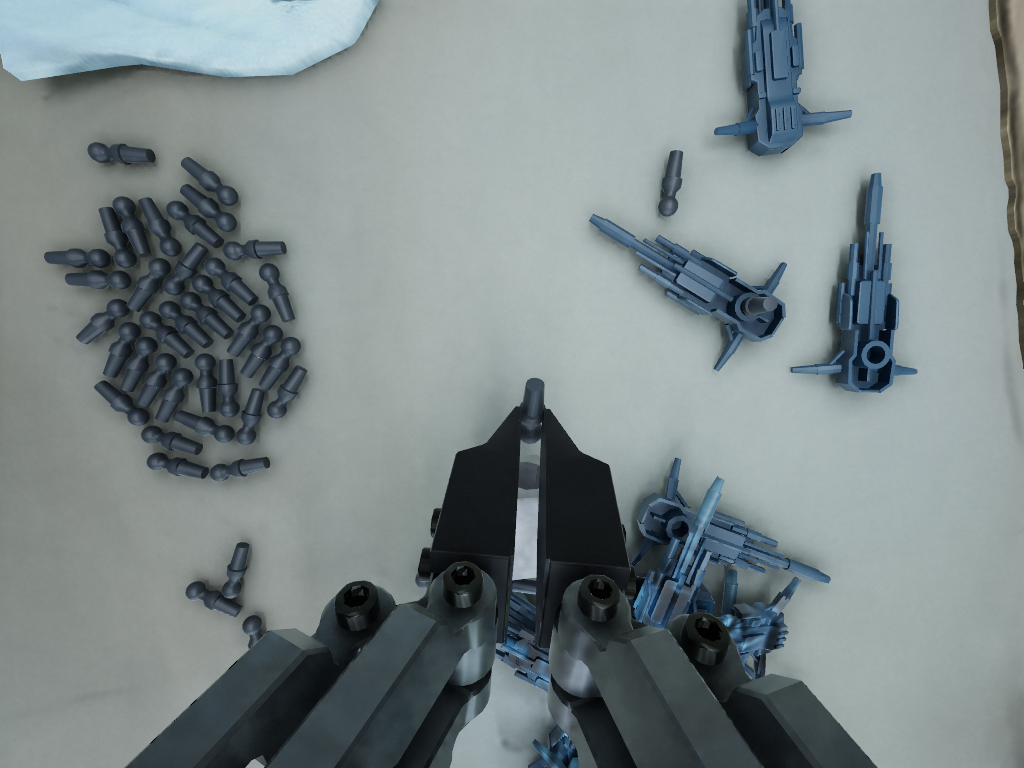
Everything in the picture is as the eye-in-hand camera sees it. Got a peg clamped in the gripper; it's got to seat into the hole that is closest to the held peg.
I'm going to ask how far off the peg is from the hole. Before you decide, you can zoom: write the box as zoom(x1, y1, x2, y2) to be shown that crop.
zoom(410, 270, 650, 510)
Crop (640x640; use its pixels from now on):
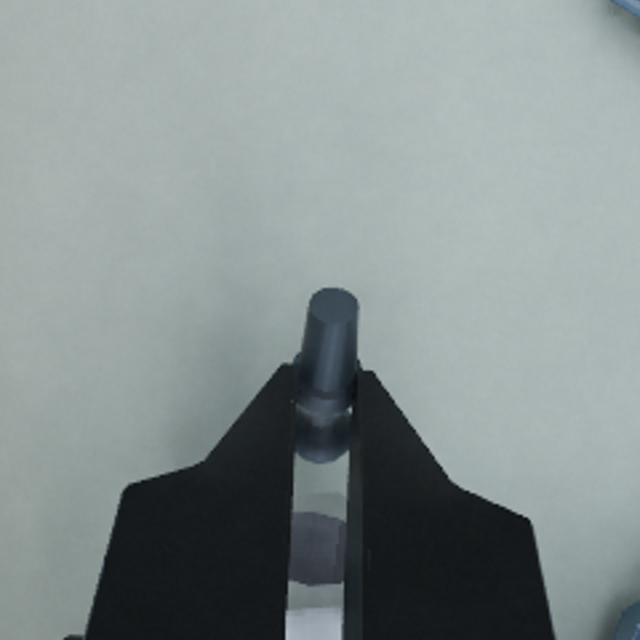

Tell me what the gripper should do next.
Swing the peg's back end 20 deg away from the viewer, pivoting on its leading end. Then slide it straight in.

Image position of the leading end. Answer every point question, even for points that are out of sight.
(318, 450)

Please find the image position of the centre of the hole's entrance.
(311, 547)

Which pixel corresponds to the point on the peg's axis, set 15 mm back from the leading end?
(328, 360)

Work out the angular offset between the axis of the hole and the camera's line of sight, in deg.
52

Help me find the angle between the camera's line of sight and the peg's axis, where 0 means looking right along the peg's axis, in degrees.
36

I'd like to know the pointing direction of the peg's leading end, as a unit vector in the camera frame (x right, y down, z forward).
[-0.04, 0.67, 0.74]

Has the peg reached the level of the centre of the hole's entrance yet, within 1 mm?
no

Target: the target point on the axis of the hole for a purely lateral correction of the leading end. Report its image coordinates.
(322, 454)

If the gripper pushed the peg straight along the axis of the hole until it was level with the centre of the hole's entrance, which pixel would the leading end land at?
(307, 542)
